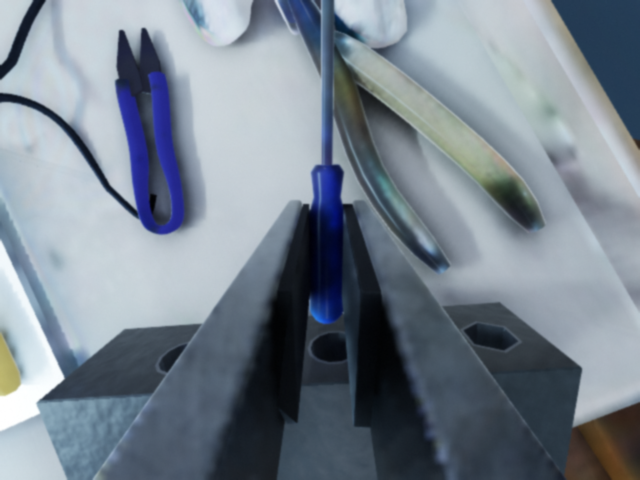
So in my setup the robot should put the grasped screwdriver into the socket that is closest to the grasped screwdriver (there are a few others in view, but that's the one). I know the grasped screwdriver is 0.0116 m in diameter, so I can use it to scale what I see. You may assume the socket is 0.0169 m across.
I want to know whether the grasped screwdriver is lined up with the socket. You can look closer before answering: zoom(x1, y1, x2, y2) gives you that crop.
zoom(220, 180, 440, 400)
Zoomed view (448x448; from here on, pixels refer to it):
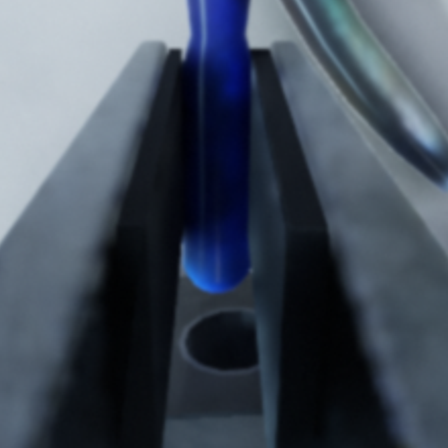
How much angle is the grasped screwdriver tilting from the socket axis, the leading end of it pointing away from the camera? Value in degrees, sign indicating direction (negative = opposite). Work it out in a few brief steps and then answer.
If it were straight, the grasped screwdriver would be seen about 60° from end-on
It's seen about 56° from end-on
Its rear end leans 60 - 56 = 4° nearer to the camera, so its leading end points further from the camera
=> +4
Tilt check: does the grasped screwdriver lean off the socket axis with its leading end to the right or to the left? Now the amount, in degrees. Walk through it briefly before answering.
Leading end at (217, 278)
30 mm back along its center line: (218, 106)
If it were straight, that would be at (201, 103)
The difference has a component of 16.5 px to the right
At about 6.6 px/mm, that's 16.5 / 6.6 = 2.5 mm
Its rear end leans asin(2.5 / 30) = 5° that way, so its leading end points to the left
=> 5° left
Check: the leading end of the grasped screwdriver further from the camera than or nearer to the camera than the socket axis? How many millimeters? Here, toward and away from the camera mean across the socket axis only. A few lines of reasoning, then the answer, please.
Leading end at (217, 278), socket at (233, 338)
Gap along the axis ≈ 11.9 mm
Pushed straight in, it lands at (222, 340)
Its miss has a component of 1.7 px nearer to the camera
Scale that way ≈ 3.57 px/mm
Offset = 1.7 / 3.57 = 0.5 mm
=> 0.5 mm nearer
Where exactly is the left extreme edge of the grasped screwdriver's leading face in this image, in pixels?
(187, 278)
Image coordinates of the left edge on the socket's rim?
(184, 342)
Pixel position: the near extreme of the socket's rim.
(236, 370)
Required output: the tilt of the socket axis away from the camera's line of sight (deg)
55
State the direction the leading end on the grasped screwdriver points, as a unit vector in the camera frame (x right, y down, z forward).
[0.00, 0.94, 0.33]
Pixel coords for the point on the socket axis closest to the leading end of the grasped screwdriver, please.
(227, 276)
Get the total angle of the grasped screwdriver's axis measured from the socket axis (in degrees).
7
